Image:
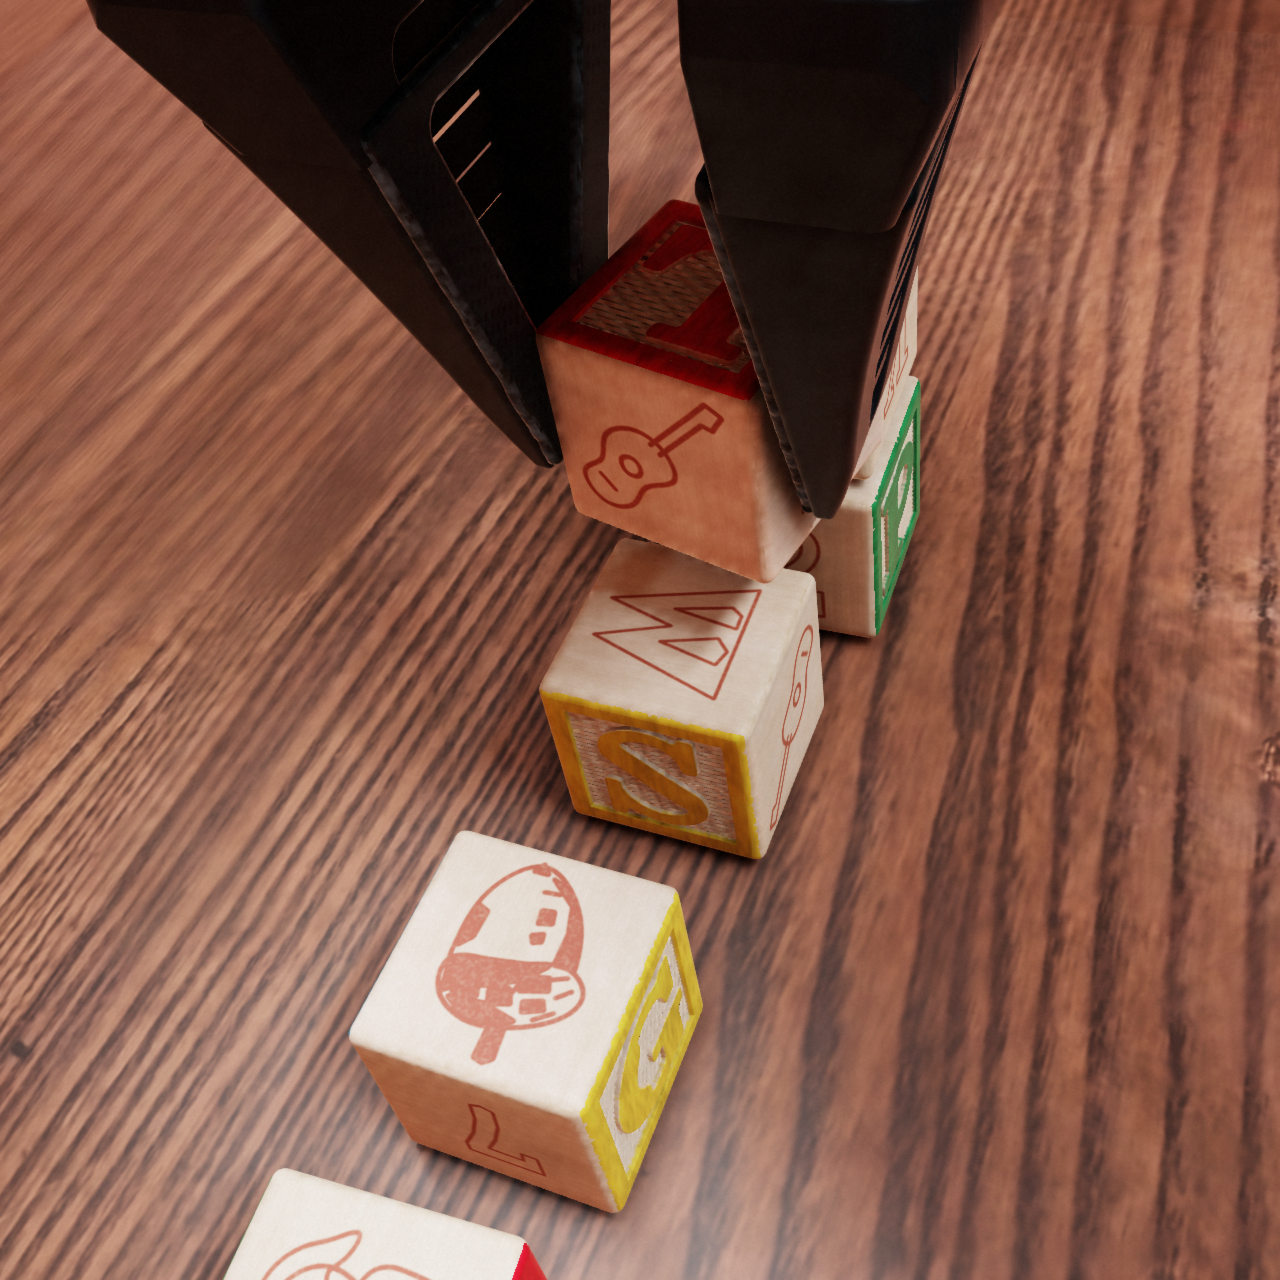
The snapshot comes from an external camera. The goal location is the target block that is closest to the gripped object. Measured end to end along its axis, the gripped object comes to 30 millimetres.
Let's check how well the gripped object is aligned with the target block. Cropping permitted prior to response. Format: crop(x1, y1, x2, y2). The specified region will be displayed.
crop(320, 120, 1080, 880)
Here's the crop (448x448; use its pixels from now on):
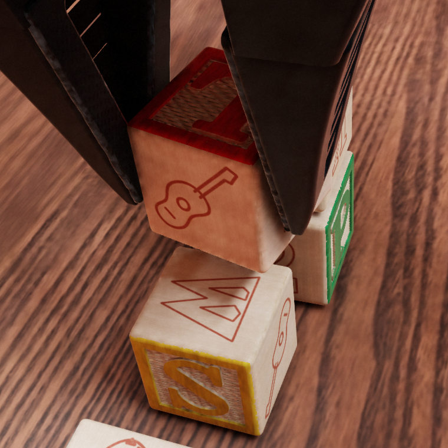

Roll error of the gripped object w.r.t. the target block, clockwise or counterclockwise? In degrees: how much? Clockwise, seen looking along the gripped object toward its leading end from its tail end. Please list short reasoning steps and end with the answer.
Across its leading end, its midline runs from (186, 191) to (301, 231)
Matched to the target block, that would run from (179, 200) to (307, 222)
So it's rolled about 12° clockwise
Answer: Clockwise, 12°

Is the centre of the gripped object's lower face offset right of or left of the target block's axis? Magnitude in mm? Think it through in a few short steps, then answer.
Leading end at (241, 210), target block at (211, 299)
Gap along the axis ≈ 17.0 mm
Pushed straight on, it lands at (248, 263)
Its miss has a component of 42.2 px right
Scale that way ≈ 4.32 px/mm
Offset = 42.2 / 4.32 = 9.8 mm
Answer: Right, 9.8 mm

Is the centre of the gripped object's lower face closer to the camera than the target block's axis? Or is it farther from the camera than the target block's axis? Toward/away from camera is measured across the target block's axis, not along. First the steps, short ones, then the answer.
Leading end at (241, 210), target block at (211, 299)
Gap along the axis ≈ 17.0 mm
Pushed straight on, it lands at (248, 263)
Its miss has a component of 29.7 px farther from the camera
Scale that way ≈ 3.16 px/mm
Offset = 29.7 / 3.16 = 9.4 mm
Answer: Farther

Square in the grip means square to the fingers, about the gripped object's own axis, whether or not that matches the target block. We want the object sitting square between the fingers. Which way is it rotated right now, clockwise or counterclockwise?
Right now it's rotated clockwise, by 12°.

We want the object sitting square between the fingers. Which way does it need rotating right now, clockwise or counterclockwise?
It needs rotating counterclockwise, by 12°.
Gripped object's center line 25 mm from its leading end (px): (230, 119)
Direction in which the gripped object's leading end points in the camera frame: [0.14, 0.65, 0.75]
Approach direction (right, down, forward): [0.14, 0.65, 0.75]
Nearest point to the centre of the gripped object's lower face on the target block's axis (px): (201, 247)
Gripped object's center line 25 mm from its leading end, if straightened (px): (230, 119)
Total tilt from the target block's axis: 0°
